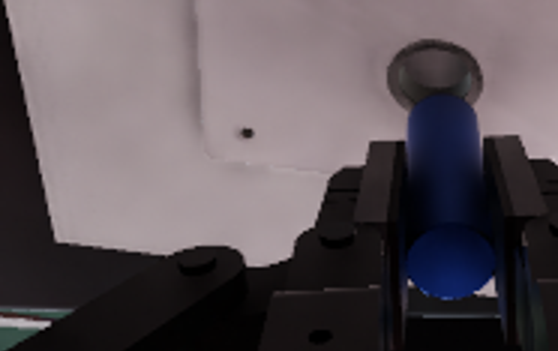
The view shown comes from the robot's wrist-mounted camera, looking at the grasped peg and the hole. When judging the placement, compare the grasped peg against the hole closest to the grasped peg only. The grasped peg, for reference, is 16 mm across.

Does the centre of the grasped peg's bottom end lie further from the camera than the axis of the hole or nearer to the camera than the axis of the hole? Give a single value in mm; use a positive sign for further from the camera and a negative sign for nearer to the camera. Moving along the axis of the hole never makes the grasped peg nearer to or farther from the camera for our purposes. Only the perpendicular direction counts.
4.4
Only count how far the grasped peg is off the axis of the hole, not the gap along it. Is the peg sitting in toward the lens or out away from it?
out
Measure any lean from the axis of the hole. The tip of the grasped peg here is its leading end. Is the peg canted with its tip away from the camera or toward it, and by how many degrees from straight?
Tip away from the camera, 10°
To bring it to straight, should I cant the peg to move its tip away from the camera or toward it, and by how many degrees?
Tip toward the camera, 10°
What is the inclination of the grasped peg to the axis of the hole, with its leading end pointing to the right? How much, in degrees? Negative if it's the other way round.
-4
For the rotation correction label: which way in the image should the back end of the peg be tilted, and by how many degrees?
Left, 4°
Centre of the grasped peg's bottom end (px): (442, 124)
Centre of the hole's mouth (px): (434, 80)
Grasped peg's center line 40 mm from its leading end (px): (448, 230)
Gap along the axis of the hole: 10.7 mm
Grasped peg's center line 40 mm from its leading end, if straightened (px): (431, 258)
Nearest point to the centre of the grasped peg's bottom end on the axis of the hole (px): (432, 107)
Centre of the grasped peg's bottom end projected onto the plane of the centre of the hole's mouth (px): (444, 96)
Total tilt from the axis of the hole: 11°
